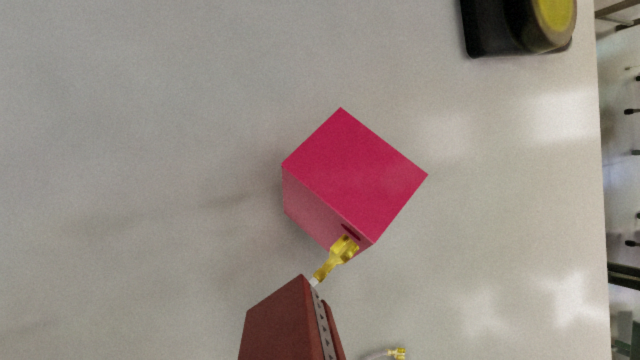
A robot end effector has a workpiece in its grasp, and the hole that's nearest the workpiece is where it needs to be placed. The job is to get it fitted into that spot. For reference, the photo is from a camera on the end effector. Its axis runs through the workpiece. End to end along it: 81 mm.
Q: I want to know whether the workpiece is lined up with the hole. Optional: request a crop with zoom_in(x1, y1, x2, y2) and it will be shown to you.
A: zoom_in(310, 200, 420, 310)
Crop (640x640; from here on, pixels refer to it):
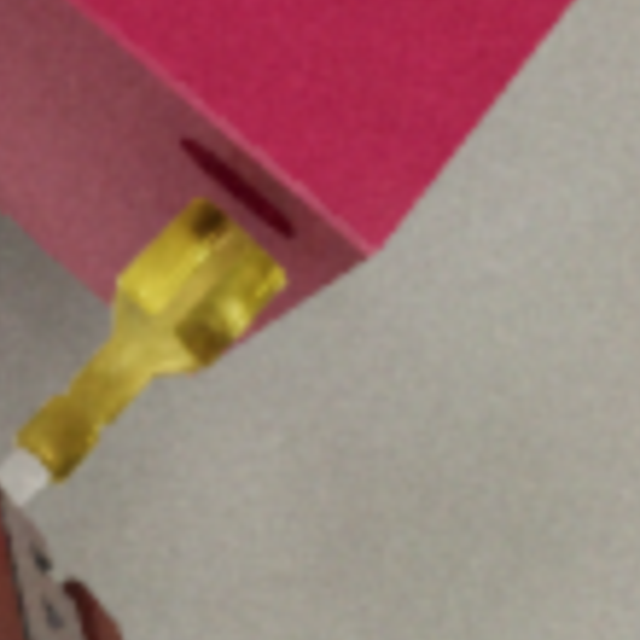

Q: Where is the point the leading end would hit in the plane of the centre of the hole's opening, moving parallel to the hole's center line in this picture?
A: [264, 210]

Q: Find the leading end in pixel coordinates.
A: [246, 232]

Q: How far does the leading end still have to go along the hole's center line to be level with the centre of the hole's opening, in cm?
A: 0.17 cm

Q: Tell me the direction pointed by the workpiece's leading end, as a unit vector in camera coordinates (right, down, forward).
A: [0.64, -0.60, 0.48]

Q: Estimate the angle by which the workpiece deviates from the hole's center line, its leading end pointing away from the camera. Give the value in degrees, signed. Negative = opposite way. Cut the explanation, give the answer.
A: 9.3

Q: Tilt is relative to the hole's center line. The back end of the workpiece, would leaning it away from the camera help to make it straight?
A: Yes

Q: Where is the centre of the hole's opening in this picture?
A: [237, 187]

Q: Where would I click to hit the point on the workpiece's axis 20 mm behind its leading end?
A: [23, 495]

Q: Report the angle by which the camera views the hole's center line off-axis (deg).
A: 73.4 deg
